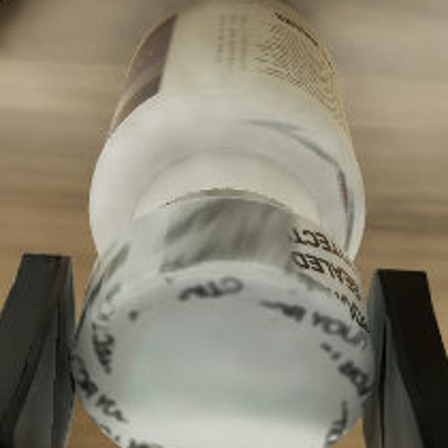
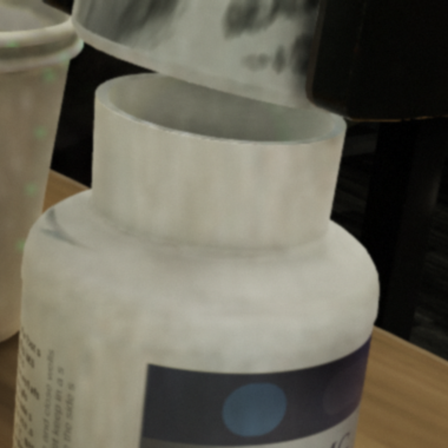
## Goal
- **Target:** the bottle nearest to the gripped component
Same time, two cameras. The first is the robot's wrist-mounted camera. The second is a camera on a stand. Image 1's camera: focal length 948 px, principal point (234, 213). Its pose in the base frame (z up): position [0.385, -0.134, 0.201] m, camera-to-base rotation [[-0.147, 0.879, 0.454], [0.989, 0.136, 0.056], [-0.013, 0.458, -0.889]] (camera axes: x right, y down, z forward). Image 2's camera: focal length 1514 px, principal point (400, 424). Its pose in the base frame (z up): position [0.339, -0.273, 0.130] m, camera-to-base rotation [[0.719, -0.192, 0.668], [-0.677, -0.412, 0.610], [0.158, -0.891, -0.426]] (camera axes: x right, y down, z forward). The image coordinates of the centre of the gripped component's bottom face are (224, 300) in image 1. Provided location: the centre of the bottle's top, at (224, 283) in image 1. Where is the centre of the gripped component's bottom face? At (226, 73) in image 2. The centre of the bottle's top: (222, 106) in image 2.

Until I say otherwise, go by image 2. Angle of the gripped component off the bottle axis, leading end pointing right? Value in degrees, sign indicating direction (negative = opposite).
-7
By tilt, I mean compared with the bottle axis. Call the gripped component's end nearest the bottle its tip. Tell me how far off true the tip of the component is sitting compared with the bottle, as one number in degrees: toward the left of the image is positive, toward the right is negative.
7°
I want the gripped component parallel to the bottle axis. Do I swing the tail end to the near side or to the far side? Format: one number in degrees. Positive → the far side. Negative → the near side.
-7
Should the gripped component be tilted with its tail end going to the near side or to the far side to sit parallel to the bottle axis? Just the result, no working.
near side
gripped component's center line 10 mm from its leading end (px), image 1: (222, 349)
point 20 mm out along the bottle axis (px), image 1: (220, 365)
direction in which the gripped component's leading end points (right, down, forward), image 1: [0.02, -0.59, 0.80]
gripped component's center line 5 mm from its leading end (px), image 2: (235, 32)
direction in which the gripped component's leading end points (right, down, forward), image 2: [-0.26, 0.92, 0.30]
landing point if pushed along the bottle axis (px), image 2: (222, 105)
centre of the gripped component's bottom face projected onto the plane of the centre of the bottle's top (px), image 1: (225, 284)
